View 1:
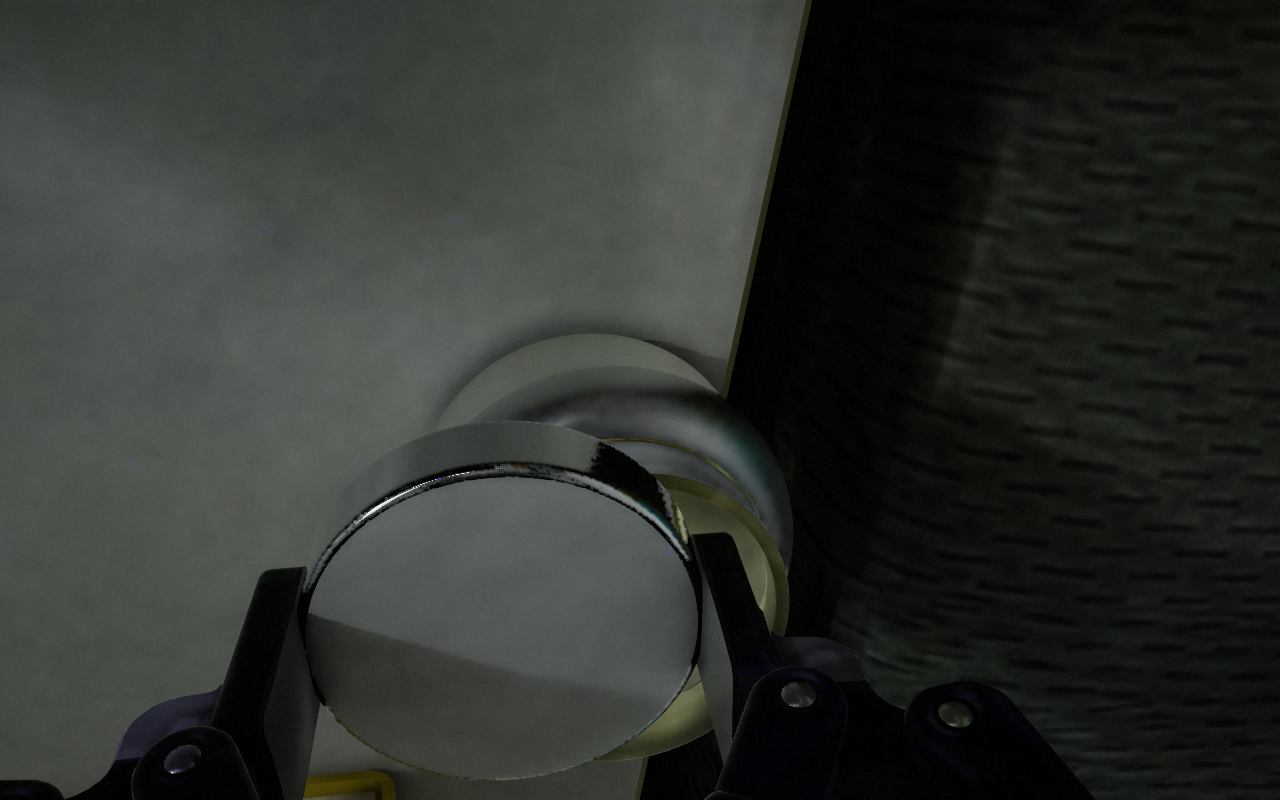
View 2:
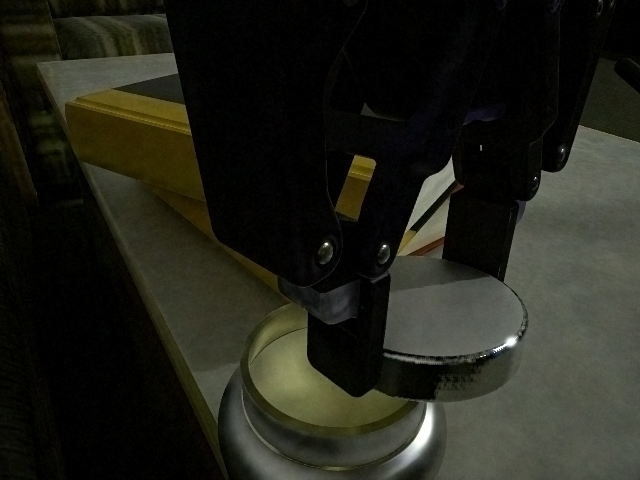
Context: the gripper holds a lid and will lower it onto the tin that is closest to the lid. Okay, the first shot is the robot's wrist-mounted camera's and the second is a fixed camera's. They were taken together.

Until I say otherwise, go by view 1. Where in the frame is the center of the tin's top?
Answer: (629, 627)
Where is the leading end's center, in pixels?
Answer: (506, 585)
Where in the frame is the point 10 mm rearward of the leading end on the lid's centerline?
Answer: (506, 624)
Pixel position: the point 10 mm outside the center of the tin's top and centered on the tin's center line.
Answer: (640, 660)
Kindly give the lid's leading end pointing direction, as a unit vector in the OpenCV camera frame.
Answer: [-0.12, -0.48, 0.87]
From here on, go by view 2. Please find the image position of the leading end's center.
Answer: (416, 333)
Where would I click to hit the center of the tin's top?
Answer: (334, 352)
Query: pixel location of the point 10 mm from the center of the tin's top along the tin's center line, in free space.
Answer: (336, 329)
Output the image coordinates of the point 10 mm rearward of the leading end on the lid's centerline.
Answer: (418, 306)
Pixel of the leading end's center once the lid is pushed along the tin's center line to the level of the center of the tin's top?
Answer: (414, 346)
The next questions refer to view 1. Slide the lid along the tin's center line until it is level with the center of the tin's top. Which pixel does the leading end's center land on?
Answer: (503, 567)
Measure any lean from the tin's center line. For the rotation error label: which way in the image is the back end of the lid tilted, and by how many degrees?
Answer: Left, 5°
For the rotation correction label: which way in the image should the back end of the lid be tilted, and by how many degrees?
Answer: Right, 5°
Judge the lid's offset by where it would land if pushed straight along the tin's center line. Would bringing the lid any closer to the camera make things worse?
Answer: Yes
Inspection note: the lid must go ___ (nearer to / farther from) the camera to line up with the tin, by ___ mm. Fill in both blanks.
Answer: Farther from, 18.4 mm
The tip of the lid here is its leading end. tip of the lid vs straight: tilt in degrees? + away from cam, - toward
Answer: -6°
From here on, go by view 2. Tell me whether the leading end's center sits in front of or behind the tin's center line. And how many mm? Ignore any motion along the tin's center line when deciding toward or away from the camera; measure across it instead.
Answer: Behind, 8.0 mm
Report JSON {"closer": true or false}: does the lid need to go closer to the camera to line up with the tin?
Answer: {"closer": true}
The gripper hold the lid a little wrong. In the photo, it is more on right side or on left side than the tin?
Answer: Right side
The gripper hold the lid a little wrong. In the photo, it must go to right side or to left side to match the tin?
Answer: Left side
